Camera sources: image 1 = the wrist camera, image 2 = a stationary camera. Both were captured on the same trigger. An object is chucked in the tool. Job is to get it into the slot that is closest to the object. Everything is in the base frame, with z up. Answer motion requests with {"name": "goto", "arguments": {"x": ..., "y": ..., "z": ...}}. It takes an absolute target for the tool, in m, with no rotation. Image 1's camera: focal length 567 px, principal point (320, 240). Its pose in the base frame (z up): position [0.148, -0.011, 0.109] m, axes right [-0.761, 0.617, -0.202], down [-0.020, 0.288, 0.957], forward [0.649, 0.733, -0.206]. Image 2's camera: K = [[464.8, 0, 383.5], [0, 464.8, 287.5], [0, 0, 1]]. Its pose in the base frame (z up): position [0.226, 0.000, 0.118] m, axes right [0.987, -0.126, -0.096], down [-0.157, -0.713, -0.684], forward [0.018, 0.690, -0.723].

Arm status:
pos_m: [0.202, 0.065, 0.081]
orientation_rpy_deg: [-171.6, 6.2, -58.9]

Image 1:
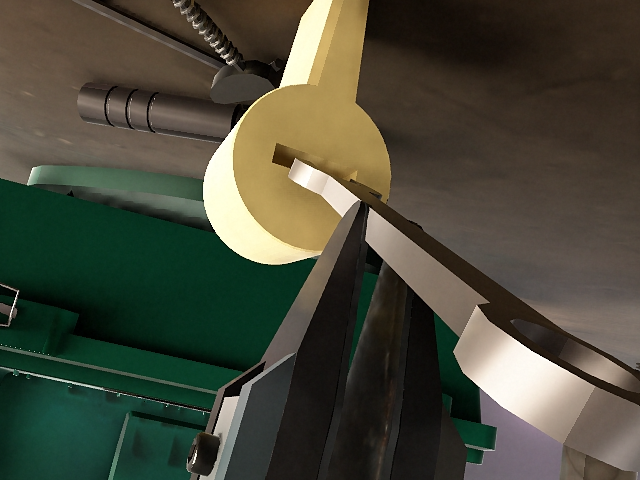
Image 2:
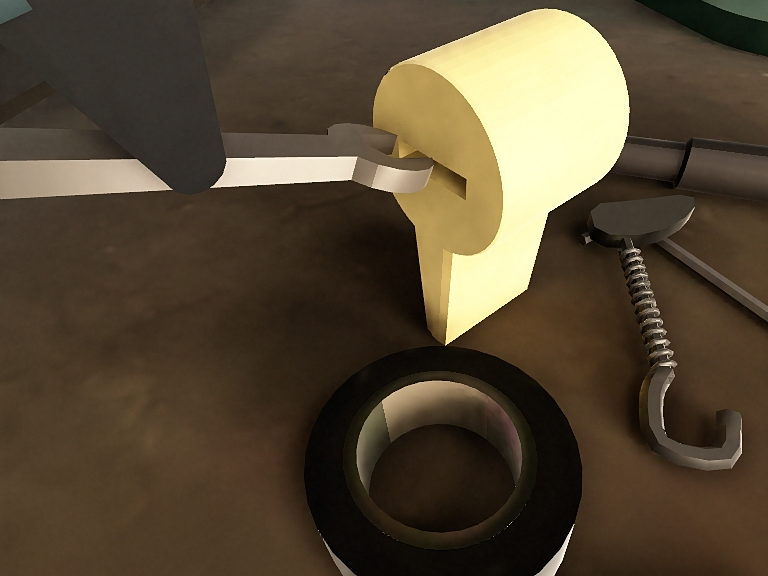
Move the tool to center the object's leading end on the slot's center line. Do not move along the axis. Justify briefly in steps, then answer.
Now at [0.202, 0.065, 0.081]
Move by [0.001, -0.002, -0.003]
x: 0.202 + 0.001 = 0.203
y: 0.065 - 0.002 = 0.063
z: 0.081 - 0.003 = 0.078
Final answer: {"name": "goto", "arguments": {"x": 0.203, "y": 0.063, "z": 0.078}}
